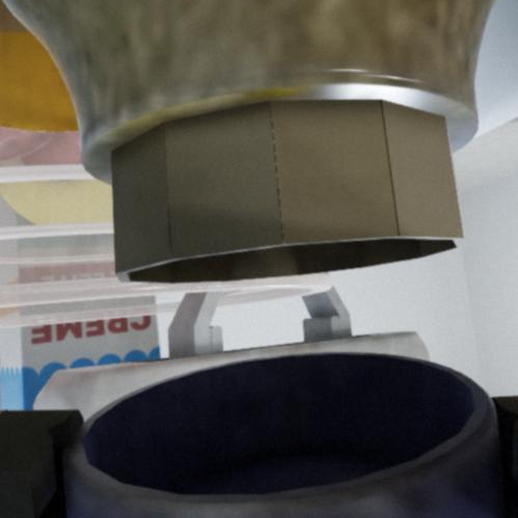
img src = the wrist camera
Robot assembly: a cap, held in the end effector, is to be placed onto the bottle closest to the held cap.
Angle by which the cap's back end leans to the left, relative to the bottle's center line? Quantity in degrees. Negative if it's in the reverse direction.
-0.2
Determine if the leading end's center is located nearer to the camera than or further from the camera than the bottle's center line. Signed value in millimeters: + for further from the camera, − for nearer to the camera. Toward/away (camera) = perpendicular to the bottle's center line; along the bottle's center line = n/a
-0.5
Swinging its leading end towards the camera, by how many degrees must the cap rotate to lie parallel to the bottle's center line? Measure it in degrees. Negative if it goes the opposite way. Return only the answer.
-10.5
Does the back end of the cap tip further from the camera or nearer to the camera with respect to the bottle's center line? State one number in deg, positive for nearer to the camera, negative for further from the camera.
-10.5
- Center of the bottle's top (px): (293, 264)
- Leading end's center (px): (280, 403)
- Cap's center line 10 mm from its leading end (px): (287, 476)
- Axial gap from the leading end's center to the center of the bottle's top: 19.1 mm
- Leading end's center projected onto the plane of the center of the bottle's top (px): (268, 266)
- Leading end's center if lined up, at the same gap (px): (306, 400)
